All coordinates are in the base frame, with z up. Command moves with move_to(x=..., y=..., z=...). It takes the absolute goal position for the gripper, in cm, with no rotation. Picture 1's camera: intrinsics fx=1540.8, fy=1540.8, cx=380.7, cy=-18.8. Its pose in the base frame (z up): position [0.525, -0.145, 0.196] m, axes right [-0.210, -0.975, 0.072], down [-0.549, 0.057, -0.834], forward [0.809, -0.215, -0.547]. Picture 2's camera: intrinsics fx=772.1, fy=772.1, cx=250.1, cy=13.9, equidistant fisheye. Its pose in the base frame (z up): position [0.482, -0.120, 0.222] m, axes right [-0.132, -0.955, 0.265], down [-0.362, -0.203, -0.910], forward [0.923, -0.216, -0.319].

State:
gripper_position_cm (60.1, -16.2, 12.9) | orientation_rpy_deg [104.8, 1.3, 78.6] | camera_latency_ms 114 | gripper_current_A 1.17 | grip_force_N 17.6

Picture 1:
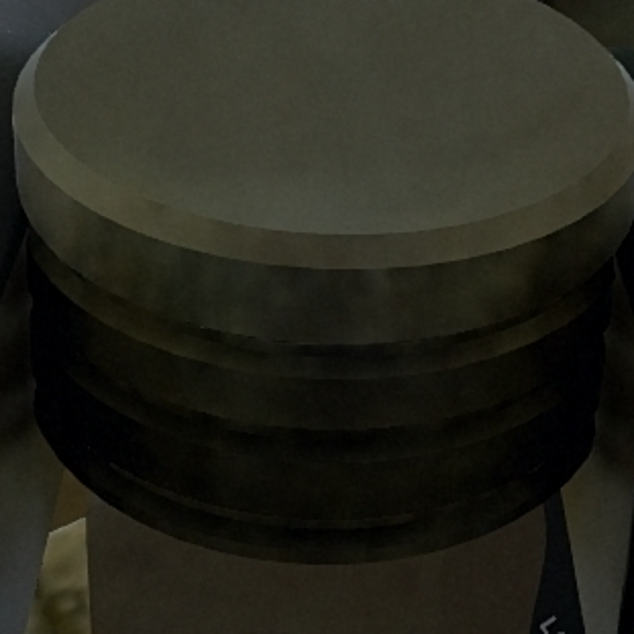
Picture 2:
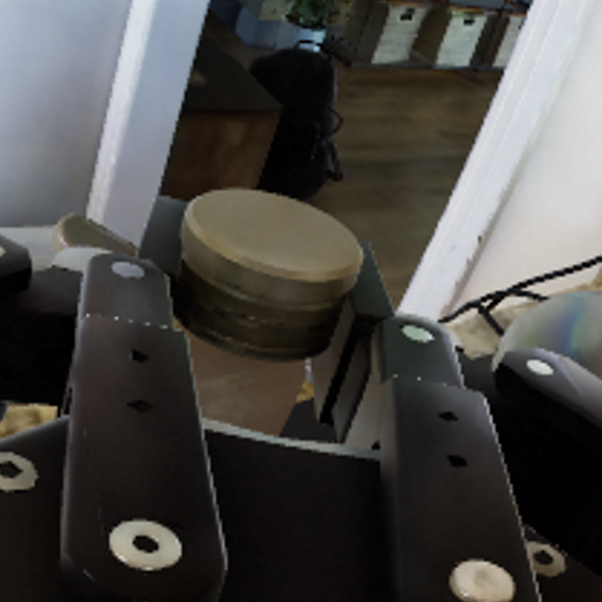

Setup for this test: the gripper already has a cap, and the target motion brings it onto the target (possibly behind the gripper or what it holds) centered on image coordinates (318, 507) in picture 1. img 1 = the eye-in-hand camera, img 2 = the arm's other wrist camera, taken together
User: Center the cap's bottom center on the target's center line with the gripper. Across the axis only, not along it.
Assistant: move_to(x=59.7, y=-16.2, z=12.9)
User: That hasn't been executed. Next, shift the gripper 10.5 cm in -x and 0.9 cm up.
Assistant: move_to(x=49.6, y=-16.2, z=13.8)
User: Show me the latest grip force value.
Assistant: 17.6 N
